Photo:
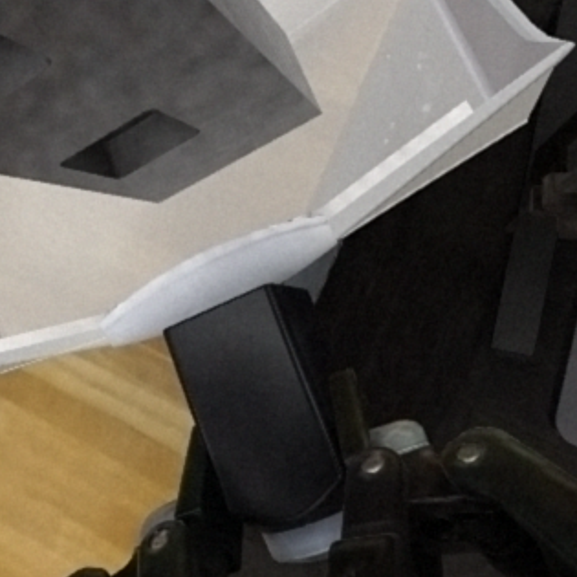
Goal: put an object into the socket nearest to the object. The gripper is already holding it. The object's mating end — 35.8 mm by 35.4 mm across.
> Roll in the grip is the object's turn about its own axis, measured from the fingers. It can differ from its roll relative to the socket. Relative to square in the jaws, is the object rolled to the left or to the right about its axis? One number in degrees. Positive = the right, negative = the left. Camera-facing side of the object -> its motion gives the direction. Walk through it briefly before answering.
Across its leading end, its midline runs from [187, 330] to [291, 284]
Square in the fingers, that would run from [184, 330] to [294, 285]
So it's rolled about 8° to the left
Final answer: -8
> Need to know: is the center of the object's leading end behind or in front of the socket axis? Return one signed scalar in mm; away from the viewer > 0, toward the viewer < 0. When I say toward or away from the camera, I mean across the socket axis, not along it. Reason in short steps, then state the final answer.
Leading end at [238, 308], socket at [133, 147]
Gap along the axis ≈ 62.4 mm
Pushed straight in, it lands at [158, 120]
Its miss has a component of 16.4 px toward the viewer
Scale that way ≈ 1.24 px/mm
Offset = 16.4 / 1.24 = 13.2 mm
Final answer: -13.2
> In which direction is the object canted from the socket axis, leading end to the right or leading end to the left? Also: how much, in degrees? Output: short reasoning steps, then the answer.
Leading end at [238, 308]
50 mm back along its center line: [298, 476]
If it were straight, that would be at [307, 470]
The difference has a component of 10.4 px to the left
At about 3.59 px/mm, that's 10.4 / 3.59 = 2.9 mm
Its rear end leans asin(2.9 / 50) = 3° that way, so its leading end points to the right
Final answer: Right, 3°
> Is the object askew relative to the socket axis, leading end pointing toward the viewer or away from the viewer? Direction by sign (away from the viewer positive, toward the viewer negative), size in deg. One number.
5
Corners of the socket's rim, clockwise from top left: [55, 165], [151, 107], [202, 131], [119, 180]
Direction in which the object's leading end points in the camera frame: [-0.34, -0.92, 0.21]
